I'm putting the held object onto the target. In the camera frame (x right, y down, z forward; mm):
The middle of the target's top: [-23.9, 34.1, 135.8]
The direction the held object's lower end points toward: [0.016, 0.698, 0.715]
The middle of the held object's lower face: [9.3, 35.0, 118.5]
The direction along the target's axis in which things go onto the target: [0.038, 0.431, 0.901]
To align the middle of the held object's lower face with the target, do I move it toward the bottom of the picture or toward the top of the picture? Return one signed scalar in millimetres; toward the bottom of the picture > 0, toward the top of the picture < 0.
-8.3
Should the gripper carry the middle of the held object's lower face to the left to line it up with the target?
Yes
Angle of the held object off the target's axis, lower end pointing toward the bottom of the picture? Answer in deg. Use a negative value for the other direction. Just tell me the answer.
19
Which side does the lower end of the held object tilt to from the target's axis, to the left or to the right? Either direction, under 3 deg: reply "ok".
ok
